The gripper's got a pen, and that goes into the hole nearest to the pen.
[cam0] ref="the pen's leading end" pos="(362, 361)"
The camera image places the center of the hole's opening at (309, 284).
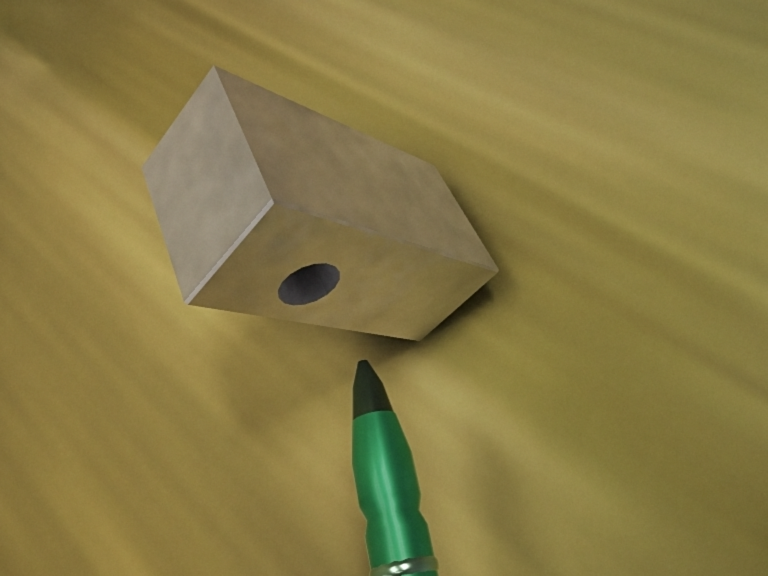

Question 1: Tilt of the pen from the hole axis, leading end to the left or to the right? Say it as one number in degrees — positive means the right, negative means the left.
12
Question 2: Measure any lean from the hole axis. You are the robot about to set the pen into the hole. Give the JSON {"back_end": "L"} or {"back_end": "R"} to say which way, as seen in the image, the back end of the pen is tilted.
{"back_end": "L"}
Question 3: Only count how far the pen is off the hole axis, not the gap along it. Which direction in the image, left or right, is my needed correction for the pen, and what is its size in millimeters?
Left, 3 mm
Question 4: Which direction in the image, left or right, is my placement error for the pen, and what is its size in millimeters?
Right, 3 mm
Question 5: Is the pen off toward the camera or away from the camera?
away from the camera
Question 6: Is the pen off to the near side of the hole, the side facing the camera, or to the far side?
far
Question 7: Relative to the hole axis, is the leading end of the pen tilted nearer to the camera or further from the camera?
Nearer
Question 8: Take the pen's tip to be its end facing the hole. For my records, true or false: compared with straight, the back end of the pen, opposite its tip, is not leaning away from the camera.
False
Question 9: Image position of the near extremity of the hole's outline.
(301, 267)
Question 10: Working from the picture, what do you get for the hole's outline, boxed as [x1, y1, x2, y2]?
[278, 263, 339, 305]
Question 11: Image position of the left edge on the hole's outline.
(278, 298)
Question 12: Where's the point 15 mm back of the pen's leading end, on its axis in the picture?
(381, 459)
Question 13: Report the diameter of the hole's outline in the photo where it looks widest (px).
67
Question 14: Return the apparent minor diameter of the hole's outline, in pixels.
36
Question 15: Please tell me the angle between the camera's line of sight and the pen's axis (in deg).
69
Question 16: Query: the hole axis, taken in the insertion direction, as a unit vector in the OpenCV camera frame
[-0.39, -0.77, 0.51]
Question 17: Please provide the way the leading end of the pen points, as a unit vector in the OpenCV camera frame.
[-0.20, -0.87, 0.45]
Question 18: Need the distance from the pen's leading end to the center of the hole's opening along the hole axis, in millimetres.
15
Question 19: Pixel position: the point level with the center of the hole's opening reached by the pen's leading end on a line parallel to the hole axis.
(327, 284)
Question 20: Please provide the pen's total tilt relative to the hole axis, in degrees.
13
